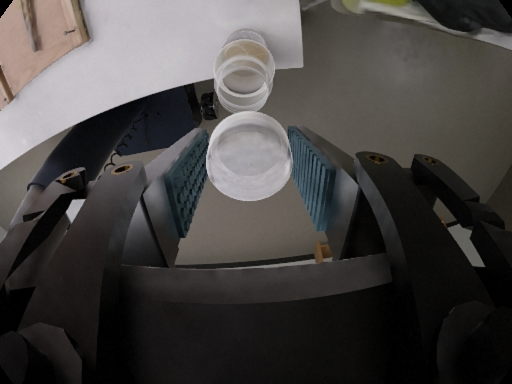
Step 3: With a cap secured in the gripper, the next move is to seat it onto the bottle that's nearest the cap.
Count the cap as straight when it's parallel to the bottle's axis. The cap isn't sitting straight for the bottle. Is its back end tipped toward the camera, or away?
Toward
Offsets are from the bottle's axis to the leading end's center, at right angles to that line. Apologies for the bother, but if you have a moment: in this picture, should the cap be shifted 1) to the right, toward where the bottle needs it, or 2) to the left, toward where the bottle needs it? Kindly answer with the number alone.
2
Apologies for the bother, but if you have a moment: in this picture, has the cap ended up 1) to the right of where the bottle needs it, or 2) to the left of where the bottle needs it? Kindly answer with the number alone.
1
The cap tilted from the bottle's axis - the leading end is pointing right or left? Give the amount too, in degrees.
1° right
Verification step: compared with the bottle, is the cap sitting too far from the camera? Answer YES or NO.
YES
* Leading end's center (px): [249, 149]
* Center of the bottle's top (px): [242, 91]
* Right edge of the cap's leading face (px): [288, 149]
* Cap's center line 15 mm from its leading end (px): [249, 162]
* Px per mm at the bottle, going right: 1.6
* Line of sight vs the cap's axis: 25°
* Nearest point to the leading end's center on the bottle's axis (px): [242, 123]
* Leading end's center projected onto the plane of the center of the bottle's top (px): [248, 113]
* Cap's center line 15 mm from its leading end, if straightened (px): [249, 167]
